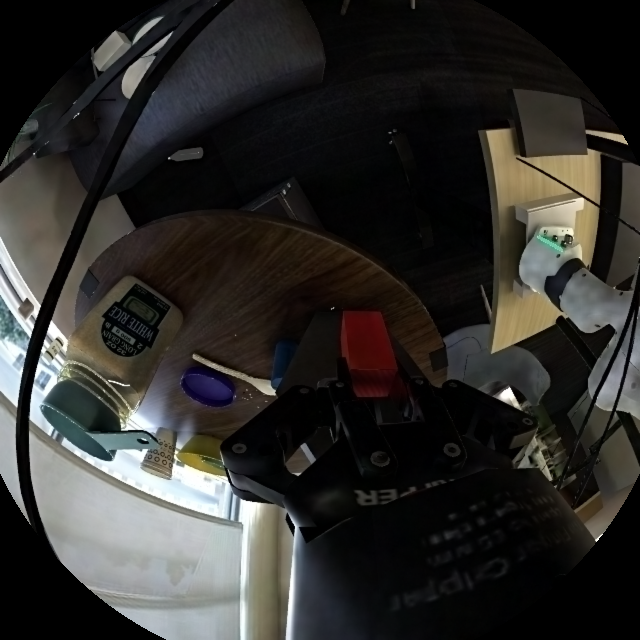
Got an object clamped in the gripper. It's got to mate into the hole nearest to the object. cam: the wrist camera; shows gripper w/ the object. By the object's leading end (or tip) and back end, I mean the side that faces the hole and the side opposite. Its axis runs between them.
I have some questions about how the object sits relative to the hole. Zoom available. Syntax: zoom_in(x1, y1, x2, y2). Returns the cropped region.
zoom_in(300, 300, 450, 450)
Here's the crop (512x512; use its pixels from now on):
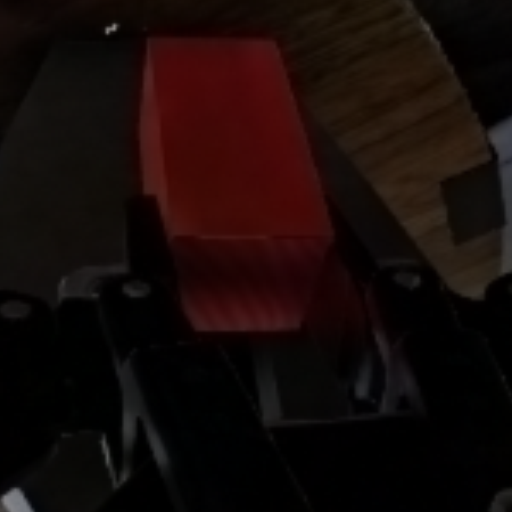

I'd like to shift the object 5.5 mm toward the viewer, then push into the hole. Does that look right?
Yes. It's already straight, so go ahead.

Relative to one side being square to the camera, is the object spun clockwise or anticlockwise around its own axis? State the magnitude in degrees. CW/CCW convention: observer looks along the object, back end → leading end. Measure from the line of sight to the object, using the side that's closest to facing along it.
15° anticlockwise
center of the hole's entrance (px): [197, 310]
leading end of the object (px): [211, 221]
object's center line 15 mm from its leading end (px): [221, 173]
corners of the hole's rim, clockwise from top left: [123, 215], [241, 211], [282, 418], [140, 427]
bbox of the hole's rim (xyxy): [123, 211, 282, 427]
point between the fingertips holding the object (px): [224, 242]
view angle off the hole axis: 35°
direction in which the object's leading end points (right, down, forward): [-0.02, 0.79, 0.61]
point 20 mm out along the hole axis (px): [206, 259]
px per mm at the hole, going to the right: 4.1
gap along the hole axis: 26.6 mm
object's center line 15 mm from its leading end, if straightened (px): [220, 175]
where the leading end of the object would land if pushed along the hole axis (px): [198, 291]
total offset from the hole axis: 5.5 mm
